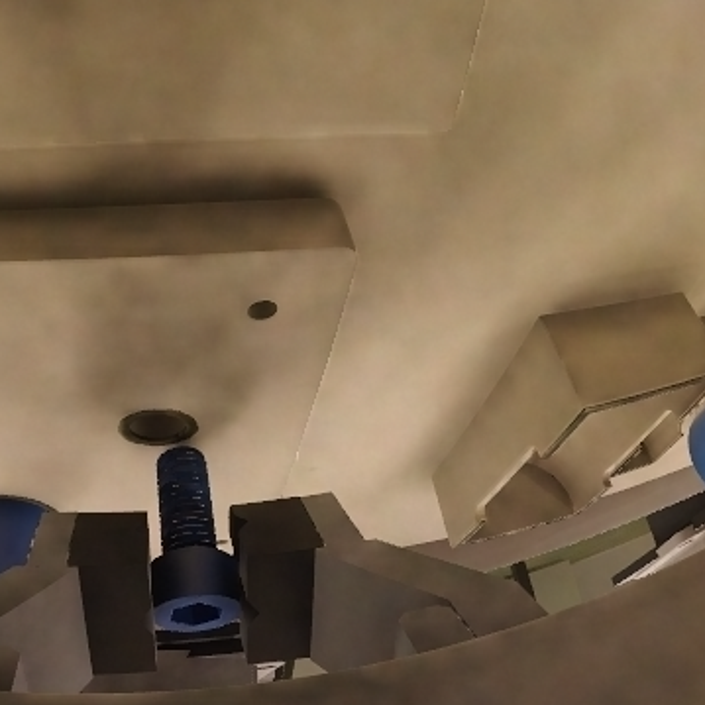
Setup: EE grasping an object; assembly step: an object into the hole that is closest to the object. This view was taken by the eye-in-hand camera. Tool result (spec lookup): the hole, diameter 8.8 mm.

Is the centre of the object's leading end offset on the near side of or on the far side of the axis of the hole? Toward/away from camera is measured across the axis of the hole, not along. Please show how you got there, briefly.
Leading end at (181, 461), hole at (157, 428)
Gap along the axis ≈ 3.0 mm
Pushed straight in, it lands at (180, 446)
Its miss has a component of 18.7 px to the far side
Scale that way ≈ 2.81 px/mm
Offset = 18.7 / 2.81 = 6.7 mm
Answer: Far side

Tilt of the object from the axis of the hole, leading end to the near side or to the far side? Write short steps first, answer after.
If it were straight, the object would be seen about 65° from end-on
It's seen about 52° from end-on
Its tail end leans 65 - 52 = 13° to the near side, so its leading end points to the far side
Answer: Far side

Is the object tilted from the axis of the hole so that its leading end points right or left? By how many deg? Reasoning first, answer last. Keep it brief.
Leading end at (181, 461)
20 mm back along its center line: (192, 566)
If it were straight, that would be at (189, 577)
The difference has a component of 3.0 px right
At about 6.91 px/mm, that's 3.0 / 6.91 = 0.4 mm
Its tail end leans asin(0.4 / 20) = 1° that way, so its leading end points left
Answer: 1° left
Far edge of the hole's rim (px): (159, 441)
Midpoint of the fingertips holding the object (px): (189, 544)
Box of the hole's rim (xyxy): [129, 414, 185, 441]
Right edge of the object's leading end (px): (206, 459)
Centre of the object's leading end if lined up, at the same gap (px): (158, 445)
